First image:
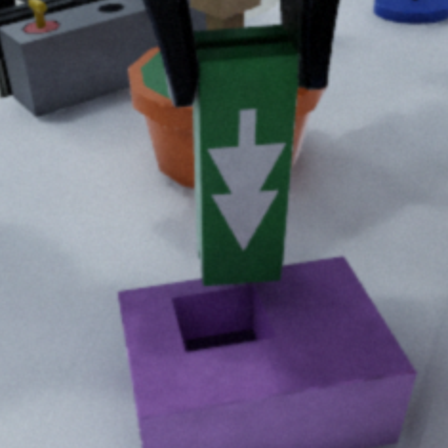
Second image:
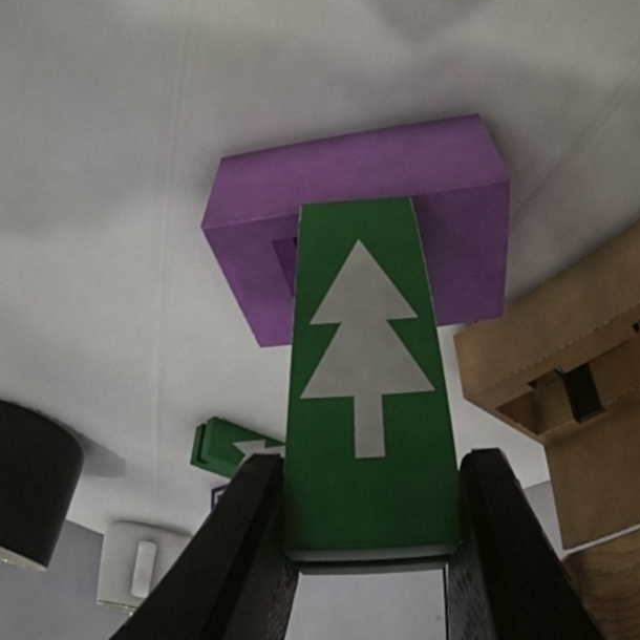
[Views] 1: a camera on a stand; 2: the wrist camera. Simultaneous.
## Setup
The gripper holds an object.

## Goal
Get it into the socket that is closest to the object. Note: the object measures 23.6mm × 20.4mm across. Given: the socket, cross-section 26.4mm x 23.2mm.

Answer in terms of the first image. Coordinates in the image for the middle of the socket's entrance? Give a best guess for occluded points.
(221, 316)

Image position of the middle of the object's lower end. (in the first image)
(237, 263)

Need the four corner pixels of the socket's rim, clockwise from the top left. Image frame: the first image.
(171, 298), (254, 284), (276, 337), (185, 352)

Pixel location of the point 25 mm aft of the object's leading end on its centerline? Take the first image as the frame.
(239, 196)

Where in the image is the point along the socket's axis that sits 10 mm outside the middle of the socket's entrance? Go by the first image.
(221, 291)

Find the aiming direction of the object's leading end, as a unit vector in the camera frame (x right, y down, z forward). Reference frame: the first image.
[0.06, 0.77, 0.63]

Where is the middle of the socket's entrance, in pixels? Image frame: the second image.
(333, 266)

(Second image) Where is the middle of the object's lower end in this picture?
(358, 233)

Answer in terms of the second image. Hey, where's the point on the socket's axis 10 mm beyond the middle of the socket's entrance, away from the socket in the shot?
(333, 295)

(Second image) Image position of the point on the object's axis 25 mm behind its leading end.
(363, 321)

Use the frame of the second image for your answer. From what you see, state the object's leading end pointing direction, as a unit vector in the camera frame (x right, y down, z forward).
[0.05, -0.67, 0.74]

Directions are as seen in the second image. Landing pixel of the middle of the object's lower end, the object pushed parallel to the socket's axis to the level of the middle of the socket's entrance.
(356, 215)

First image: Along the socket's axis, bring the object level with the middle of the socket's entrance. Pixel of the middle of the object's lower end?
(237, 279)

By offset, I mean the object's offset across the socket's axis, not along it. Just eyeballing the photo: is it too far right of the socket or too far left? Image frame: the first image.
It's too far right.

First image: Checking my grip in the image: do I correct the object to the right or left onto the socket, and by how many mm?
Left, 5 mm

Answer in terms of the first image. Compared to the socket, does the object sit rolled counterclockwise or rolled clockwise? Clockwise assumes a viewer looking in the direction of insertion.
clockwise

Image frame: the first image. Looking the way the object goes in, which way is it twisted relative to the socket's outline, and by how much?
Clockwise, 6°

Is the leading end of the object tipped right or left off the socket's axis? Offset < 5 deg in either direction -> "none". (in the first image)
none

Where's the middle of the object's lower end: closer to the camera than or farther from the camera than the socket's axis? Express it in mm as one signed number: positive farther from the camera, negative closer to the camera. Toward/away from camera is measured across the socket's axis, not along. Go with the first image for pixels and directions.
17

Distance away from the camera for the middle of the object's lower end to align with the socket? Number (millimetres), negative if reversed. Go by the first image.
-17

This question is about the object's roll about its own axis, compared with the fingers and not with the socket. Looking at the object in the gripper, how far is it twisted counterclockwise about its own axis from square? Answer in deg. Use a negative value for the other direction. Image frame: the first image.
-1
